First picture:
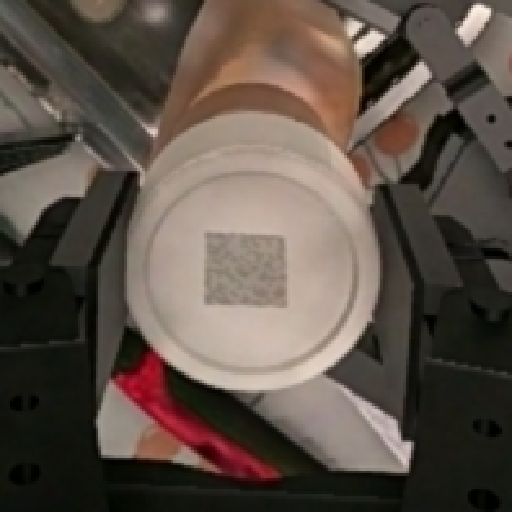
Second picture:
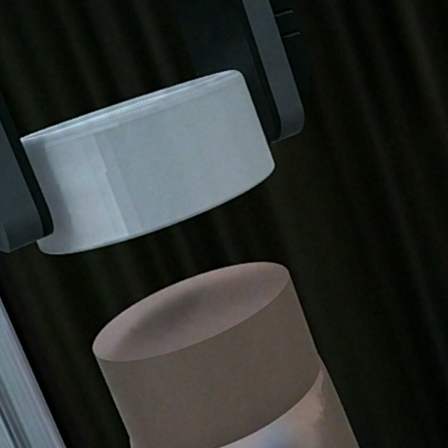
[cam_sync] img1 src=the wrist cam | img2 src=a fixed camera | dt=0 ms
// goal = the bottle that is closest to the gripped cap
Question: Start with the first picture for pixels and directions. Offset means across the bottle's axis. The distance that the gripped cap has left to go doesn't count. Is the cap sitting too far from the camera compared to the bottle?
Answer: No
